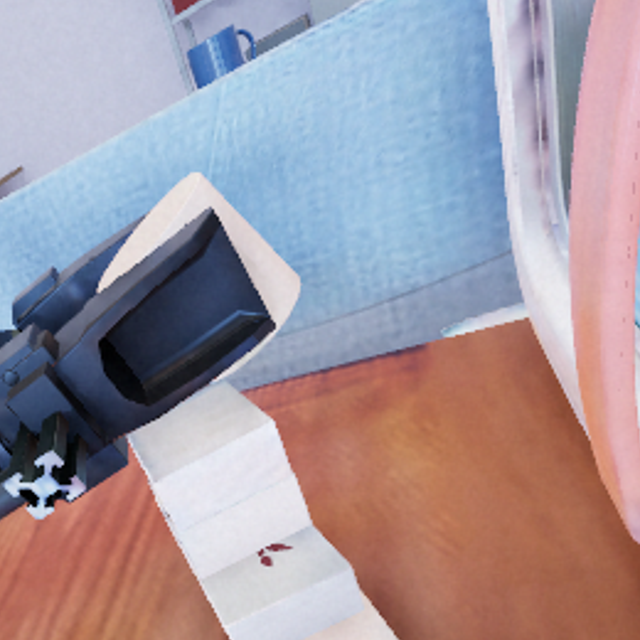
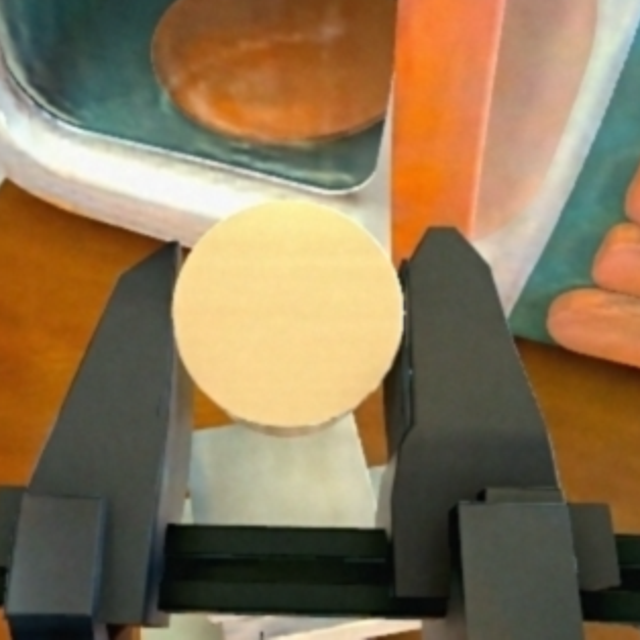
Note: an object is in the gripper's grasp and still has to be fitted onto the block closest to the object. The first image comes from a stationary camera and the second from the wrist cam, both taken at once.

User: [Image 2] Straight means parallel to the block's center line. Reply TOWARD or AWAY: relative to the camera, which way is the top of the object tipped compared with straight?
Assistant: TOWARD
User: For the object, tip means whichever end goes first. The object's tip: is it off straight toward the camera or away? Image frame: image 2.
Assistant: Away, by 23°.
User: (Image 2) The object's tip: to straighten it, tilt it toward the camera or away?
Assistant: Toward, by 23°.
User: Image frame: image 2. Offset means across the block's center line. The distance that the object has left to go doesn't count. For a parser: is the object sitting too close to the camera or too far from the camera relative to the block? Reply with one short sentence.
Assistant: It is too far from the camera.
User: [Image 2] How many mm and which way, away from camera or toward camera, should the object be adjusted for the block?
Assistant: 18.6 mm toward the camera.
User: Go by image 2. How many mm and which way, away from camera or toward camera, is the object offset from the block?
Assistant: 18.6 mm away from the camera.
